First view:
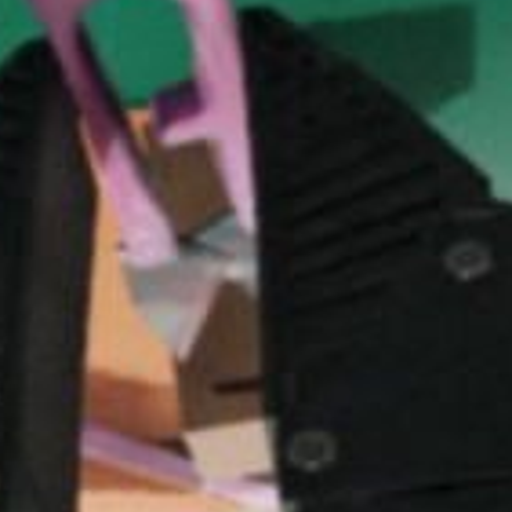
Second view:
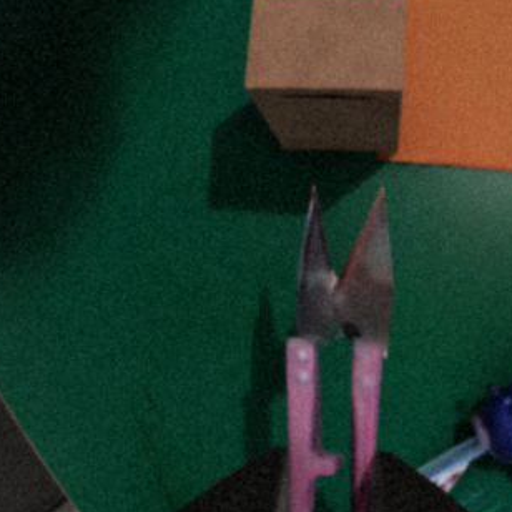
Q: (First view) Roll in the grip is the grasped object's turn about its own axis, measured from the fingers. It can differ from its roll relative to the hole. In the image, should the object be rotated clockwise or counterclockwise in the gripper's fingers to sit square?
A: clockwise

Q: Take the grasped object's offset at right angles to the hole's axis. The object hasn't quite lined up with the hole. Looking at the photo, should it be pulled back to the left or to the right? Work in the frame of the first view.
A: It should be pulled back to the right.
